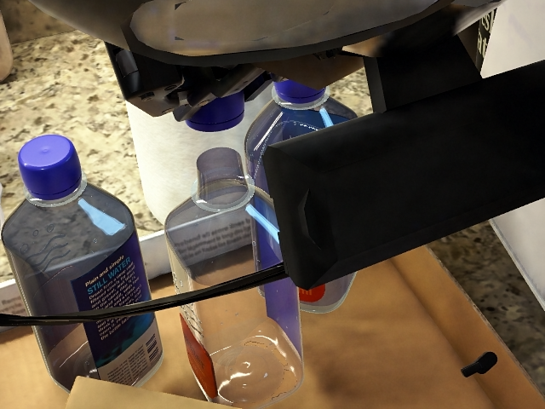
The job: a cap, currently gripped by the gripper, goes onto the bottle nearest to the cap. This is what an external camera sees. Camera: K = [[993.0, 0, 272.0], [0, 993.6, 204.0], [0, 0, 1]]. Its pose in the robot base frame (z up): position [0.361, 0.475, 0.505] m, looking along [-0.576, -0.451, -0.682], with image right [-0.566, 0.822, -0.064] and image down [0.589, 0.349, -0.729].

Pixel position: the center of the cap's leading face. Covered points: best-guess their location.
[214, 118]

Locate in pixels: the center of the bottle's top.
[218, 161]

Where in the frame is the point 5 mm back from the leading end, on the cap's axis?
[213, 109]

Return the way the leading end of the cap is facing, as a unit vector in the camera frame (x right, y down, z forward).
[0.07, 0.85, 0.53]

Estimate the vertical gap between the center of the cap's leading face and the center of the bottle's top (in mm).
24.7 mm

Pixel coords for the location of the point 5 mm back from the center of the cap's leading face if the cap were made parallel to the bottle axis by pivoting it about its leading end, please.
[213, 110]

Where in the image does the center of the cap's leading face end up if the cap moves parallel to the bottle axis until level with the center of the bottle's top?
[219, 157]

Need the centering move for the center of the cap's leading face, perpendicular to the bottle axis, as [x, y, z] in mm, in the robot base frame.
[2.9, 1.7, 0.0]

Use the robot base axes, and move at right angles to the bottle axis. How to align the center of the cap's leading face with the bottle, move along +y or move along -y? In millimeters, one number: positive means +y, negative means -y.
1.7

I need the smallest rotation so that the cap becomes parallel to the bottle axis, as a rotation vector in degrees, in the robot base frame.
[-6, 9, 0]

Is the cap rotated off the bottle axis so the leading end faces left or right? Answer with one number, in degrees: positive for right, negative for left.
-1

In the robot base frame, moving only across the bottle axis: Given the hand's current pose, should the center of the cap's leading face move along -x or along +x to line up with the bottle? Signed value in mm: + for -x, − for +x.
-2.9

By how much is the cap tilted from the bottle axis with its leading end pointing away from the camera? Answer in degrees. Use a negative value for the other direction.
-11

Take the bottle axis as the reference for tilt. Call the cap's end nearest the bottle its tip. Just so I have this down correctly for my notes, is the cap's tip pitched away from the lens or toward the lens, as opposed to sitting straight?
Toward

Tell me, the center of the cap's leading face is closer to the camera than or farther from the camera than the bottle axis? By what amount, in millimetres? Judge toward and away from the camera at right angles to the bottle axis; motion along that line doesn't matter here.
Farther, 3.2 mm

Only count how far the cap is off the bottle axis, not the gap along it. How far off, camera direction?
3.2 mm too far from the camera.
